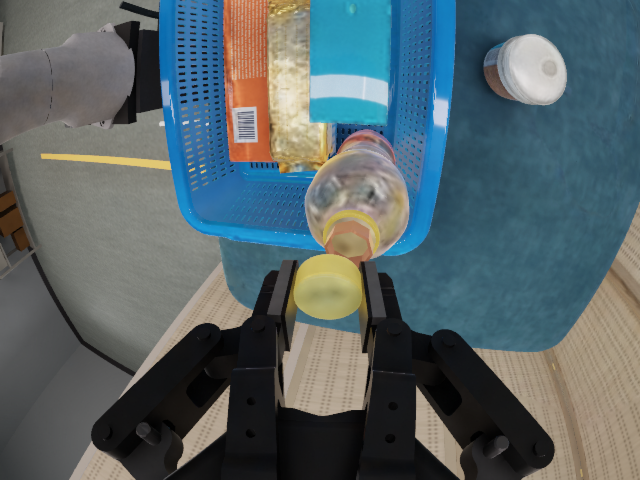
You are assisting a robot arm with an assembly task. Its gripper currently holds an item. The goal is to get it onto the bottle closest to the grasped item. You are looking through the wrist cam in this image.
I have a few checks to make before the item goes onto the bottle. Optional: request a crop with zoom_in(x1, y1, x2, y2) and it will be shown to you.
zoom_in(270, 210, 390, 330)
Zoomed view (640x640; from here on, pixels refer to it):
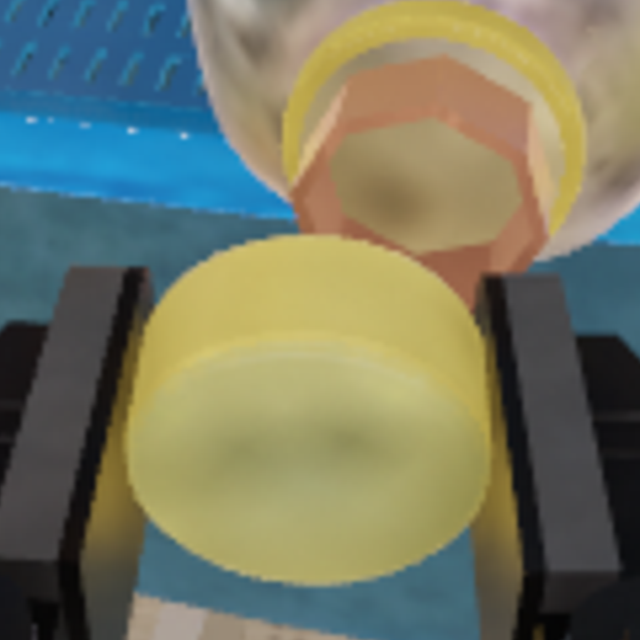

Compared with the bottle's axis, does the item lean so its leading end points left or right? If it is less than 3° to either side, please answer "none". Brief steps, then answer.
Leading end at [314, 360]
10 mm back along its center line: [308, 445]
If it were straight, that would be at [292, 435]
The difference has a component of 17.9 px right
At about 12.43 px/mm, that's 17.9 / 12.43 = 1.4 mm
Its rear end leans asin(1.4 / 10) = 8° that way, so its leading end points left
=> Left

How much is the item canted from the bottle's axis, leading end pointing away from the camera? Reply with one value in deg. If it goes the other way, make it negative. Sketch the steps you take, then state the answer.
If it were straight, the item would be seen about 39° from end-on
It's seen about 44° from end-on
Its rear end leans 44 - 39 = 5° away from the camera, so its leading end points toward the camera
=> -5

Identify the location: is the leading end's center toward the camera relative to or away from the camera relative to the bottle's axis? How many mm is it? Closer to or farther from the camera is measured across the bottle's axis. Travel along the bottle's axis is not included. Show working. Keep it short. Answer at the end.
Leading end at [314, 360], bottle at [418, 218]
Gap along the axis ≈ 15.2 mm
Pushed straight on, it lands at [341, 261]
Its miss has a component of 60.3 px away from the camera
Scale that way ≈ 8.95 px/mm
Offset = 60.3 / 8.95 = 6.7 mm
=> Away, 6.7 mm

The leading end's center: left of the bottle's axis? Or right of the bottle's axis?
Left

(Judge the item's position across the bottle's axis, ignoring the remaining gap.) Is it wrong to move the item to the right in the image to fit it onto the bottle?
No

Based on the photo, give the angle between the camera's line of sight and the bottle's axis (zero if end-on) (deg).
33°

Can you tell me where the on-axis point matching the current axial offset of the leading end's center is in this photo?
[398, 315]
